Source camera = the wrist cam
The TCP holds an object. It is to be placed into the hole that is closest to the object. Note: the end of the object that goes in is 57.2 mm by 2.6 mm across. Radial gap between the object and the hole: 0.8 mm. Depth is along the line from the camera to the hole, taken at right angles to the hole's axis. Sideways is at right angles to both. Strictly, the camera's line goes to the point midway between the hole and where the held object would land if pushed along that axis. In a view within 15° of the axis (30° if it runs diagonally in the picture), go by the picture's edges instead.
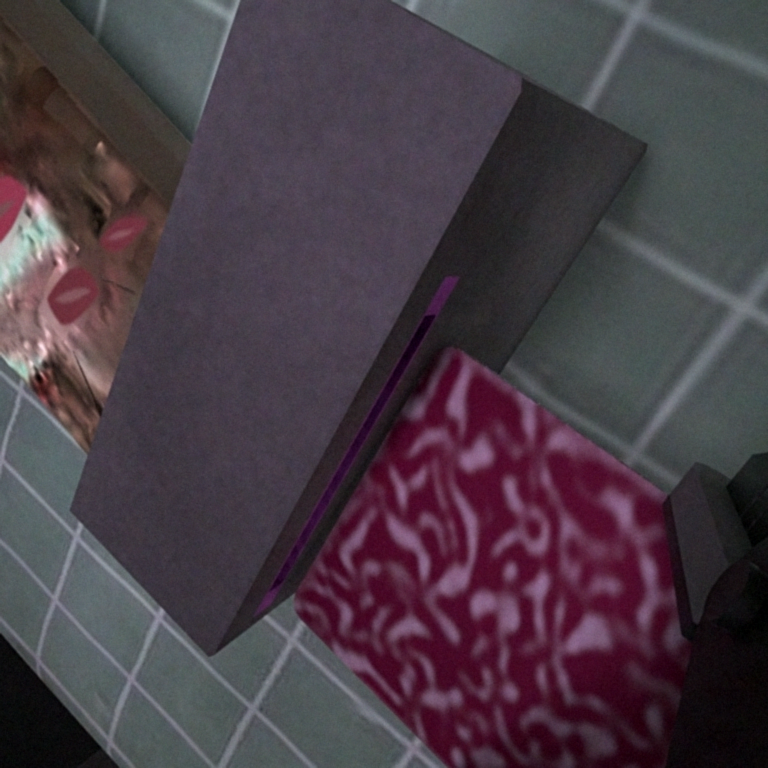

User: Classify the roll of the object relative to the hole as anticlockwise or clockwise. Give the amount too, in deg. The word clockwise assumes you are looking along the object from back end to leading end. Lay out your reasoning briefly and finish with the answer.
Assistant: Across its leading end, its midline runs from (292, 601) to (444, 341)
Matched to the hole, that would run from (305, 594) to (433, 342)
So it's rolled about 8° clockwise
So: Clockwise, 8°
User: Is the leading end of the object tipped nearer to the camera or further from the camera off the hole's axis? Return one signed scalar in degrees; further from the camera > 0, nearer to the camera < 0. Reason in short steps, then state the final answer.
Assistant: Leading end at (362, 481)
50 mm back along its center line: (618, 701)
If it were straight, that would be at (614, 697)
The difference has a component of 8.0 px nearer to the camera
At about 1.61 px/mm, that's 8.0 / 1.61 = 5.0 mm
Its back end leans asin(5.0 / 50) = 6° that way, so its leading end points further from the camera
So: 6
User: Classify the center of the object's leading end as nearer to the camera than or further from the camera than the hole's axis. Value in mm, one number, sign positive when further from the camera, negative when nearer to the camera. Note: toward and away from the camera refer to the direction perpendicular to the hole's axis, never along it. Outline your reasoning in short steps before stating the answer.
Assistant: Leading end at (362, 481), hole at (343, 468)
Gap along the axis ≈ 1.7 mm
Pushed straight in, it lands at (355, 475)
Its miss has a component of 13.5 px further from the camera
Scale that way ≈ 1.55 px/mm
Offset = 13.5 / 1.55 = 8.7 mm
So: 8.7
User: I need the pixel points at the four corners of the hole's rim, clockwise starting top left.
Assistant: (424, 316), (438, 312), (282, 583), (267, 594)
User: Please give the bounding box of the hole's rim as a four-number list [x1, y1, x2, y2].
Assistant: [267, 312, 438, 594]
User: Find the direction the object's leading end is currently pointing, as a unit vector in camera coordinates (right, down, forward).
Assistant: [-0.73, -0.56, 0.39]
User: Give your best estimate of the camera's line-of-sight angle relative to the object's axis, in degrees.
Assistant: 71°
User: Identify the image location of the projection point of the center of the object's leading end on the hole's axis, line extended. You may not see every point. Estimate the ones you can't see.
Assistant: (351, 475)
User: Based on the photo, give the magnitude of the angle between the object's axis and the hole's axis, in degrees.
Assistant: 6°
